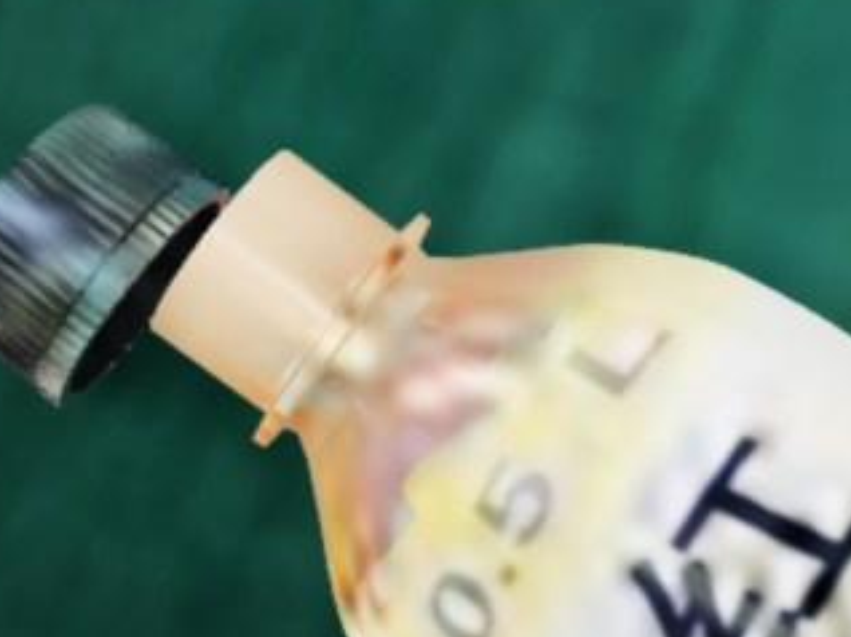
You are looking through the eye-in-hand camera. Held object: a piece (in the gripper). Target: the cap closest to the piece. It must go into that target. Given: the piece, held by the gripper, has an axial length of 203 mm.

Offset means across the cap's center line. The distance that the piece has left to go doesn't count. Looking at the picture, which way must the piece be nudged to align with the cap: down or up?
Down
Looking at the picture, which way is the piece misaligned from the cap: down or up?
Up
